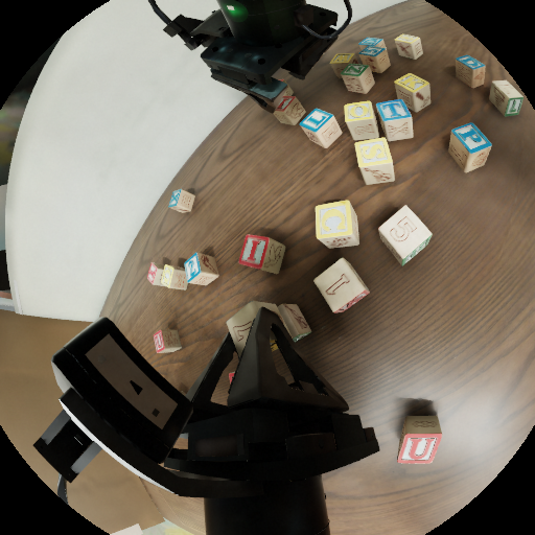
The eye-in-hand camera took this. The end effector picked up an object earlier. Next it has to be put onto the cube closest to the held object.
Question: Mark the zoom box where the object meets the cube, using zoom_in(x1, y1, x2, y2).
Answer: zoom_in(230, 260, 340, 370)
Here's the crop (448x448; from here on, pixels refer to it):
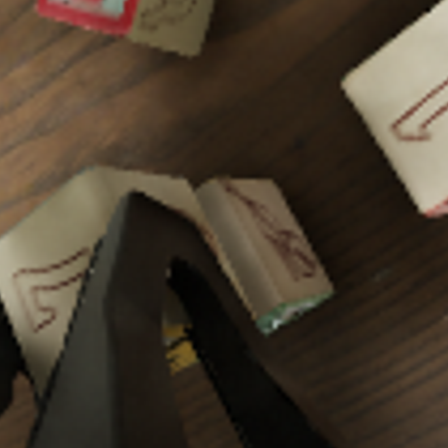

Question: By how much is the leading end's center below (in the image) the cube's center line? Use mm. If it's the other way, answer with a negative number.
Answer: 1.6

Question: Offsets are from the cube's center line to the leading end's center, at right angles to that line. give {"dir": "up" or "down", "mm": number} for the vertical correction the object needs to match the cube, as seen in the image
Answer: {"dir": "up", "mm": 1.6}

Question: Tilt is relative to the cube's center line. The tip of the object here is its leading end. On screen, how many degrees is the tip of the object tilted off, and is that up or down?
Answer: 4.0°, down

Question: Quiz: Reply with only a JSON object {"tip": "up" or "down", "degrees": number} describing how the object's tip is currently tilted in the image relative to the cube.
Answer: {"tip": "down", "degrees": 4.0}

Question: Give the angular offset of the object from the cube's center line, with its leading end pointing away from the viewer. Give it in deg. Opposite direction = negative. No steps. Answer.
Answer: -2.6

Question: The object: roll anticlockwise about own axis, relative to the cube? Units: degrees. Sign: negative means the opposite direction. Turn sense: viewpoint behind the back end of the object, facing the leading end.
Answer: 1.8

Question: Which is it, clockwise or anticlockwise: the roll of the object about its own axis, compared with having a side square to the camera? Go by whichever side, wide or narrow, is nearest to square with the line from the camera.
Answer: anticlockwise

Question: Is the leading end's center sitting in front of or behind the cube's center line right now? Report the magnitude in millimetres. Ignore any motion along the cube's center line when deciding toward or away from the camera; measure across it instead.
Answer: 2.0 mm in front
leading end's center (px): (168, 287)
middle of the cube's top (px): (190, 276)
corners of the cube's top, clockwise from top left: (111, 246), (209, 177), (279, 307), (171, 371)
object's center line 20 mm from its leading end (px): (100, 288)
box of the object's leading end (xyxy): [88, 179, 261, 390]
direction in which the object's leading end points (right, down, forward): [0.60, 0.22, 0.77]
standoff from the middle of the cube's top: 11.6 mm
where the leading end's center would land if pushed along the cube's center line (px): (199, 282)
